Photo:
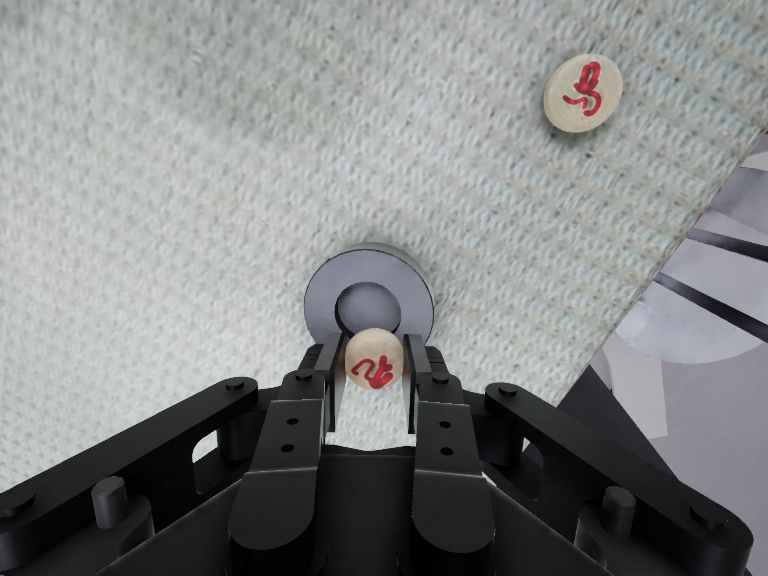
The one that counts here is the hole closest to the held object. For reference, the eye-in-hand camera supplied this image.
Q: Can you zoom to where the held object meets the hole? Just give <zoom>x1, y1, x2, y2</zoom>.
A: <zoom>290, 240, 480, 430</zoom>
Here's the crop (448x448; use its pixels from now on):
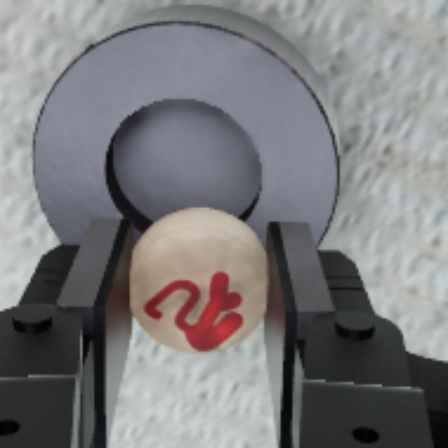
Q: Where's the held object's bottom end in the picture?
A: x=200, y=265
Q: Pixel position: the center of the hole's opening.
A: x=182, y=174
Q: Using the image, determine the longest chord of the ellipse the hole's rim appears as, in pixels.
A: 159 px
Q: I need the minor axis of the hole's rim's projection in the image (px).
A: 145 px
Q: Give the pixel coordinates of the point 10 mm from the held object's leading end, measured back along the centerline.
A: x=198, y=294
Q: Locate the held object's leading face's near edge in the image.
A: x=220, y=207
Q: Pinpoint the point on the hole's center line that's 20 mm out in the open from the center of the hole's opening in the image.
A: x=163, y=220
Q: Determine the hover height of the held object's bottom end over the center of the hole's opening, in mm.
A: 7.4 mm
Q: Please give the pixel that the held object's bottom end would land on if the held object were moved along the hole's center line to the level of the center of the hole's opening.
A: x=205, y=247
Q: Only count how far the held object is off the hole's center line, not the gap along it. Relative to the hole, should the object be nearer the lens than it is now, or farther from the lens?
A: Nearer
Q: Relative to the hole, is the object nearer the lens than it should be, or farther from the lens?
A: Farther
